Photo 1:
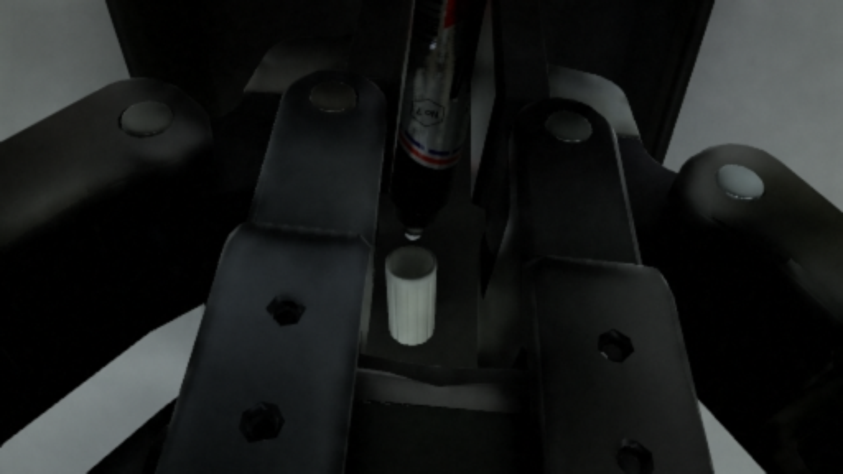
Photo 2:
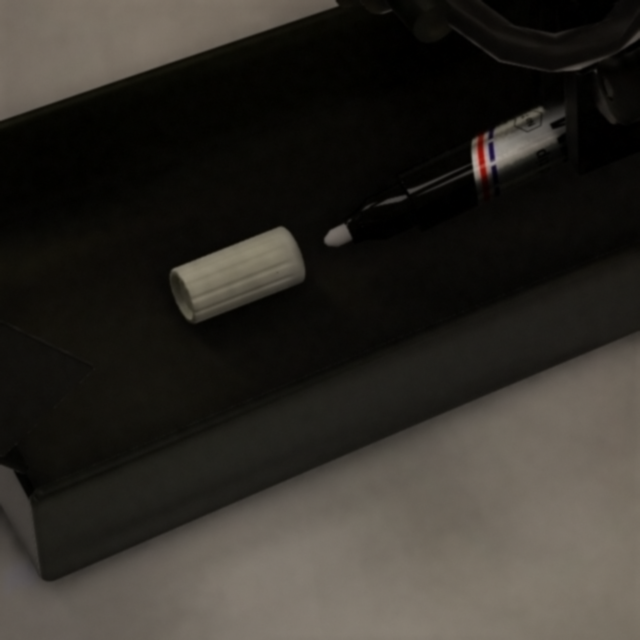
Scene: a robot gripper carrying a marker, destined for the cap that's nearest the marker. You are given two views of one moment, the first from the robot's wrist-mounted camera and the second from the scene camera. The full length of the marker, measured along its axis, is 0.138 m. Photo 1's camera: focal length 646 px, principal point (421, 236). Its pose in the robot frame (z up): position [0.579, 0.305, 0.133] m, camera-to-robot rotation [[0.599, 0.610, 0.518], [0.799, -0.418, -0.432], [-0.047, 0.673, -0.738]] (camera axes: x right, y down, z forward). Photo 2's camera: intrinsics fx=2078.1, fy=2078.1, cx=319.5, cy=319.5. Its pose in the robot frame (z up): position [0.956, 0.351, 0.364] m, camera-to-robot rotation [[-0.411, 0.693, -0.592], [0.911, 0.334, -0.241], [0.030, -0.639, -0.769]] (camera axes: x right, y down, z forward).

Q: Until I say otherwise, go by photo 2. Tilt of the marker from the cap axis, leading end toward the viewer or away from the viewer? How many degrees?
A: 15° away
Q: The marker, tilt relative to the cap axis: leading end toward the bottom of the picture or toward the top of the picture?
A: down
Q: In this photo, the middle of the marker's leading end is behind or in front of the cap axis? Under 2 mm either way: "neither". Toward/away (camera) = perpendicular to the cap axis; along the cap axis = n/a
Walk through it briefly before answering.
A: Photo 2: leading end at (324, 243), cap at (291, 254)
Photo 1: leading end at (412, 237), cap at (411, 260)
Let g be the gap along the axis, d the offset away from photo 2's camera, and s the offset downward in photo 2
s ≈ 0.3 mm
In photo 2 it looks 7.8 mm out along the axis: 0.95 g - 0.33 d = 7.8
In photo 1 it looks 5.9 mm out along the axis: 0.71 g + 0.58 d + 0.39 s = 5.9
Solving: g = 8.2 mm, d = -0.1 mm
Final answer: neither
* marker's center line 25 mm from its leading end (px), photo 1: (421, 178)
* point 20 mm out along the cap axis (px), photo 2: (368, 224)
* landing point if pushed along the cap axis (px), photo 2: (292, 255)
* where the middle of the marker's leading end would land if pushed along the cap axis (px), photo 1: (412, 260)
